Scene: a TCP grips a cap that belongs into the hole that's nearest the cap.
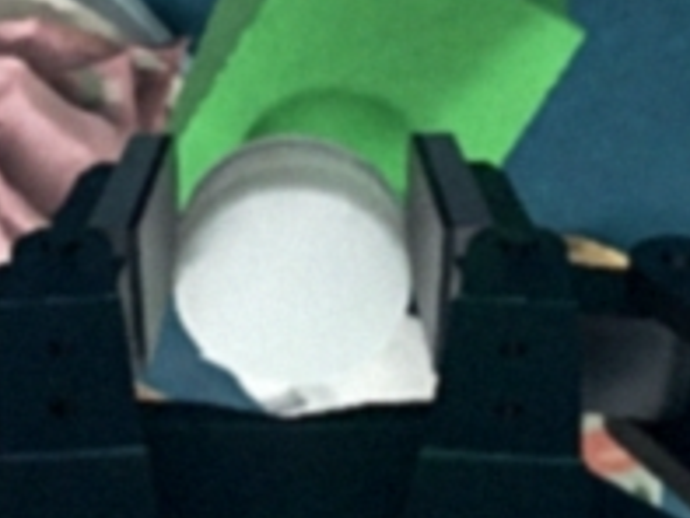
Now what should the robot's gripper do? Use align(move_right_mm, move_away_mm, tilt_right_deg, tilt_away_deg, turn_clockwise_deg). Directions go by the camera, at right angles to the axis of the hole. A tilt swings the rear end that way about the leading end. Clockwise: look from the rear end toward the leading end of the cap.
align(7.5, 2.4, 0, 0, 0)

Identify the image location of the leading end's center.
(292, 238)

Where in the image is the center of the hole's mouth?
(331, 178)

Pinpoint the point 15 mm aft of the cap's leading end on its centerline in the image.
(292, 280)

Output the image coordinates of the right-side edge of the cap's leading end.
(406, 231)

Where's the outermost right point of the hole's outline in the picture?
(430, 171)

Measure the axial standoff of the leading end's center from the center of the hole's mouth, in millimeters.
31 mm

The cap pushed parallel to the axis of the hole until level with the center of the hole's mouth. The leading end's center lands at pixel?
(292, 169)

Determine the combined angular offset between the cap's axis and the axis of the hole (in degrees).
0 degrees
